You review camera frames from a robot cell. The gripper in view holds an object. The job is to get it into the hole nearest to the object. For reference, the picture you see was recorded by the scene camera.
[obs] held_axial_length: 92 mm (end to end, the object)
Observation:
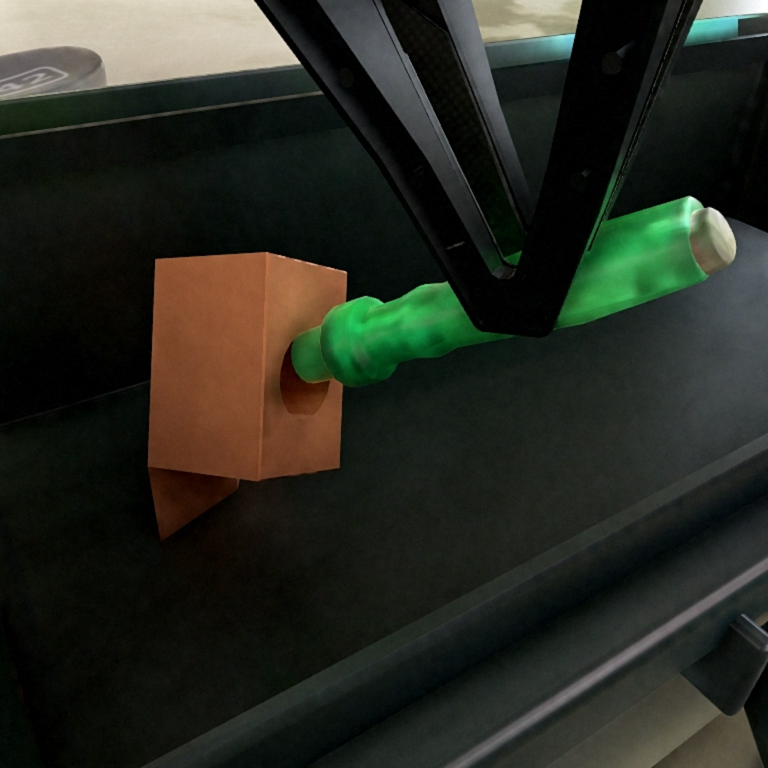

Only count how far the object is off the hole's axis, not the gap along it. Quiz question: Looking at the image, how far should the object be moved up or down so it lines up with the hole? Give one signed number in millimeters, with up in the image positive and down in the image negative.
-4.0 mm

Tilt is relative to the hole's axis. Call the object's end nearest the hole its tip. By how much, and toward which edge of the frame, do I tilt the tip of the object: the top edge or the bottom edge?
14° toward the top edge

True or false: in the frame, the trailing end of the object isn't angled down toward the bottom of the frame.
True

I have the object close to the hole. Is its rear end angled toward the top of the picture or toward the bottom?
Top

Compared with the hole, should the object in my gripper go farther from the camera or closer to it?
It should go farther from the camera.

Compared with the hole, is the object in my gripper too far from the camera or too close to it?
It's too close to the camera.

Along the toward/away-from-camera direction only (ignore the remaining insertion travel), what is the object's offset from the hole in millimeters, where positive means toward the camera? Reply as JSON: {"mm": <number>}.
{"mm": 1.9}

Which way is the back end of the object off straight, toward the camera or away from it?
Toward the camera, by 8°.

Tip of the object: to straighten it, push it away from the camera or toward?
Toward
